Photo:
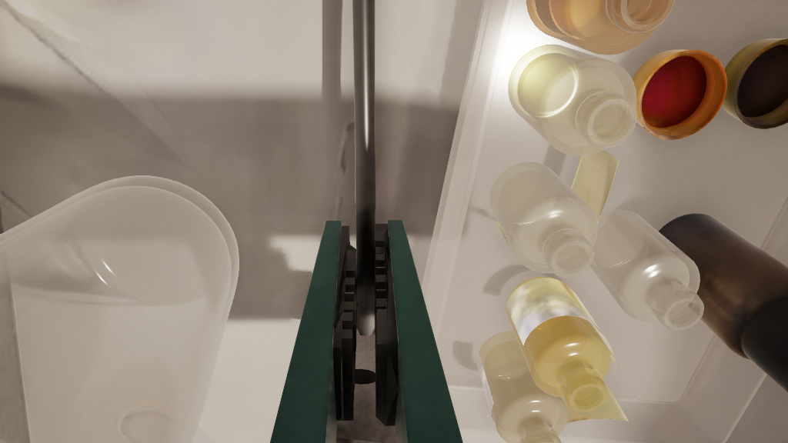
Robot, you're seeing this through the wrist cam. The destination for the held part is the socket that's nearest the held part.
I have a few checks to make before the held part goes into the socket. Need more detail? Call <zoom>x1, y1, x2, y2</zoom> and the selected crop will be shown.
<zoom>290, 210, 500, 420</zoom>
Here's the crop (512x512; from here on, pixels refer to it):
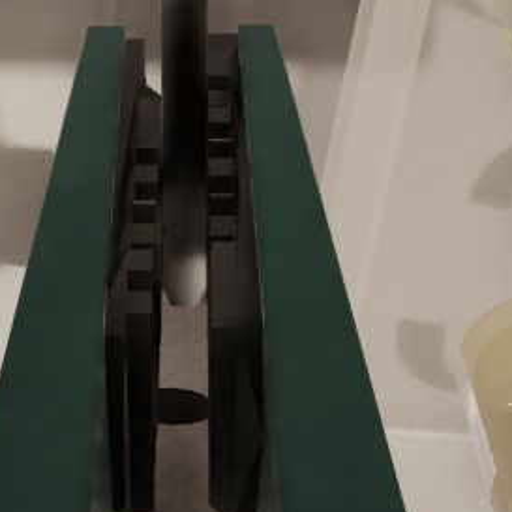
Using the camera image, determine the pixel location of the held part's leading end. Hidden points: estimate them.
(186, 305)
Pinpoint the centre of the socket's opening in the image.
(172, 406)
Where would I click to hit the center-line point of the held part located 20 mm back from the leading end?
(185, 151)
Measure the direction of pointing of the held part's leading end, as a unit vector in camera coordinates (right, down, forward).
[-0.01, 0.96, 0.29]
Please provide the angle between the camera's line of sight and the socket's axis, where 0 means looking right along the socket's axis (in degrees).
48°
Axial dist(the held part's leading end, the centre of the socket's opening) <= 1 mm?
No
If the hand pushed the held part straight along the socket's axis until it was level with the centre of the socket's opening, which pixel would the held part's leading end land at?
(177, 362)
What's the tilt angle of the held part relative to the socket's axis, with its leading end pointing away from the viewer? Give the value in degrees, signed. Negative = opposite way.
-8
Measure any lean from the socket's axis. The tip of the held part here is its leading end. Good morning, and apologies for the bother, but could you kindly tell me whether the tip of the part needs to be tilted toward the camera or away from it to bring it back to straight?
Away
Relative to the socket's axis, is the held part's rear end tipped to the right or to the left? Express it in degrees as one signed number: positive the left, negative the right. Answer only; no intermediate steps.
9
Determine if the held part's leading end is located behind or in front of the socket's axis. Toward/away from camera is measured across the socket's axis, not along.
Behind
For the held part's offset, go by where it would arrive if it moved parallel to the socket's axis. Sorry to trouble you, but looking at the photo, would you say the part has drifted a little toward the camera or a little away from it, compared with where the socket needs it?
away
